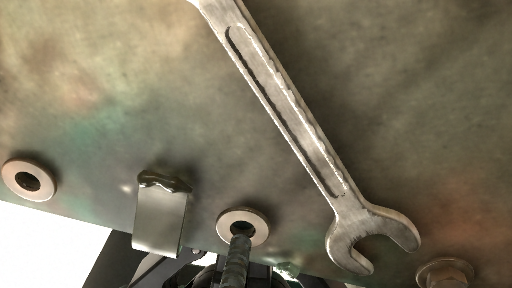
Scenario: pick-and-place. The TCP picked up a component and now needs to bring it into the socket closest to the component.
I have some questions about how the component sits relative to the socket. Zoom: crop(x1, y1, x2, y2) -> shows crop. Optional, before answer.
crop(190, 188, 290, 288)
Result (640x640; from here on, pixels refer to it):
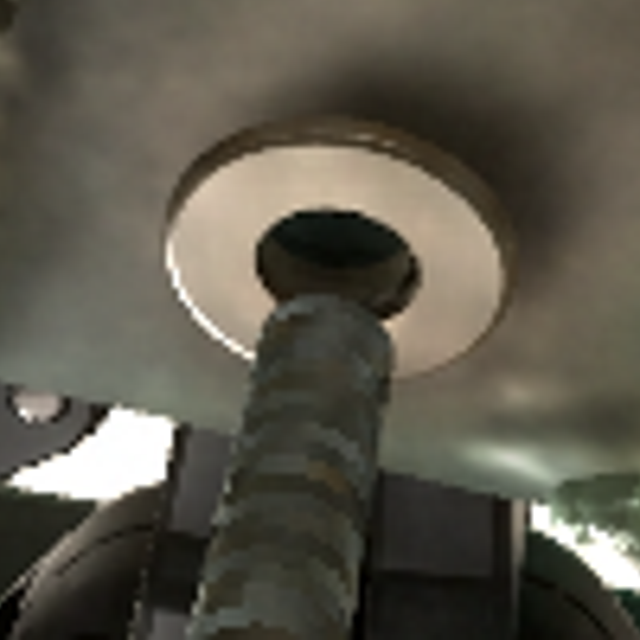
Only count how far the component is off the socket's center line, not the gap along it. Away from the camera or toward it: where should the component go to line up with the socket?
Toward it
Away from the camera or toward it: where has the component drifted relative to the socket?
Away from it
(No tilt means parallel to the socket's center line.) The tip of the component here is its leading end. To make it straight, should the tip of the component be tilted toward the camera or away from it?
The tip should be tilted 9.8° toward the camera.
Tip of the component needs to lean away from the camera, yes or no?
No
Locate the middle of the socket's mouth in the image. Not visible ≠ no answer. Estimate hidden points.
(337, 267)
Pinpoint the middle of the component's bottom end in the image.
(327, 344)
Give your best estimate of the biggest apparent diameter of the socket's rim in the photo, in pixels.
169
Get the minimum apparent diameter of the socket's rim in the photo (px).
117
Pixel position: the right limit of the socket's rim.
(420, 283)
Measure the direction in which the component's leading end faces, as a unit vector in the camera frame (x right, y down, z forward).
[0.09, -0.42, 0.90]
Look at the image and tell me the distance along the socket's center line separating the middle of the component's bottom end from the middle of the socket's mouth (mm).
4.7
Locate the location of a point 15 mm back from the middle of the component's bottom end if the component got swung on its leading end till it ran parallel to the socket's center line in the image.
(292, 527)
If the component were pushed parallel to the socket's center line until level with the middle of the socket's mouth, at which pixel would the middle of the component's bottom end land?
(337, 291)
